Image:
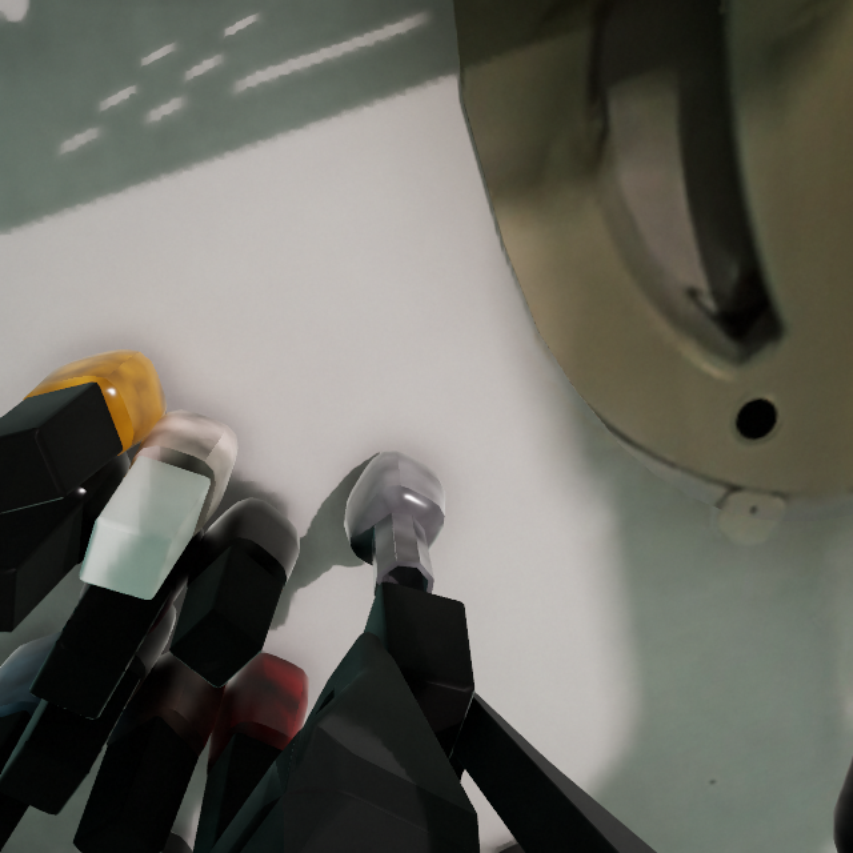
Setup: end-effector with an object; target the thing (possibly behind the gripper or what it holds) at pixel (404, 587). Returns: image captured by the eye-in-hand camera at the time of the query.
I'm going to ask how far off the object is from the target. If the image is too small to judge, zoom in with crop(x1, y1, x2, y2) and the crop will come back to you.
crop(320, 520, 590, 790)
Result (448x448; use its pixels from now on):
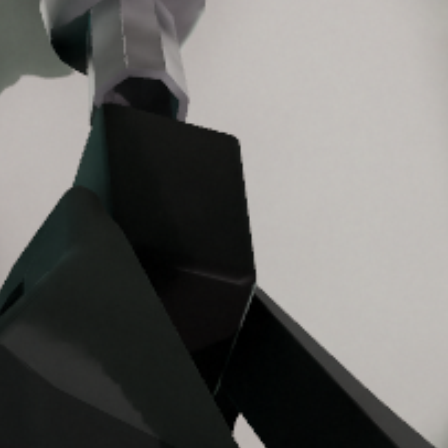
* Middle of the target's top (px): (139, 111)
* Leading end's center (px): (149, 185)
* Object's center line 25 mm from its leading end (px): (161, 295)
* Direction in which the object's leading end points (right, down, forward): [-0.07, -0.22, 0.97]
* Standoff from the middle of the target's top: 20.0 mm
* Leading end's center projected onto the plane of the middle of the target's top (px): (140, 108)
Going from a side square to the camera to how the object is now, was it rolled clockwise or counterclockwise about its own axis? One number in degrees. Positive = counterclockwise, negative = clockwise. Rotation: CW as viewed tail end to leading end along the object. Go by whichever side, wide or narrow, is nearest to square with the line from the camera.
-23
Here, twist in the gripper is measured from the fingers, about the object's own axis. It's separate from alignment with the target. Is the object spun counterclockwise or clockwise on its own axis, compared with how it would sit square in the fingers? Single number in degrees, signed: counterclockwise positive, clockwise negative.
15
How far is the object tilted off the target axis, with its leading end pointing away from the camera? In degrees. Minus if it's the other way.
5
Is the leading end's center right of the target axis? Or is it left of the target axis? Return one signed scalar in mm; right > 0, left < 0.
0.2
